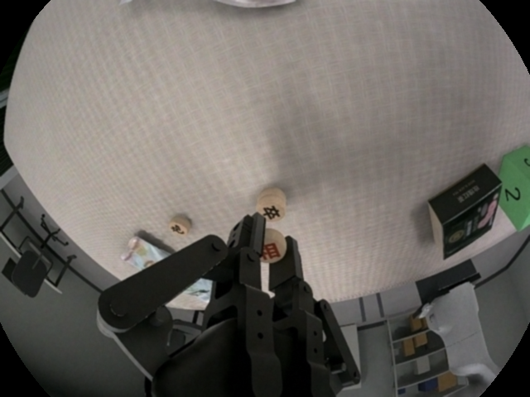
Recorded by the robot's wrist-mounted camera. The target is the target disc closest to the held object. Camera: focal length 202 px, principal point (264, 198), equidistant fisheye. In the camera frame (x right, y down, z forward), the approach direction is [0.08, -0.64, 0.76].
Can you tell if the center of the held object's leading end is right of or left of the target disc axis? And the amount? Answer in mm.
1 mm left

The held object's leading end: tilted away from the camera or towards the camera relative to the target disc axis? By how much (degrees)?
10.6 degrees away

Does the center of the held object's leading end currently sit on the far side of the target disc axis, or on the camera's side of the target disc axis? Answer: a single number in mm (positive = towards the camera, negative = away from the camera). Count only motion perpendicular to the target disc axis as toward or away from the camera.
4

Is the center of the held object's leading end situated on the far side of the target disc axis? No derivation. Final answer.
No
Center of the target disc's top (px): (270, 212)
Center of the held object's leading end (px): (267, 240)
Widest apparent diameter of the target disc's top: 29 px
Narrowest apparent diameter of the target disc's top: 21 px
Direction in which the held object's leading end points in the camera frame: [0.05, -0.49, 0.87]
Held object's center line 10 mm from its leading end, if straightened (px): (266, 252)
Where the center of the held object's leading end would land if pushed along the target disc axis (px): (270, 208)
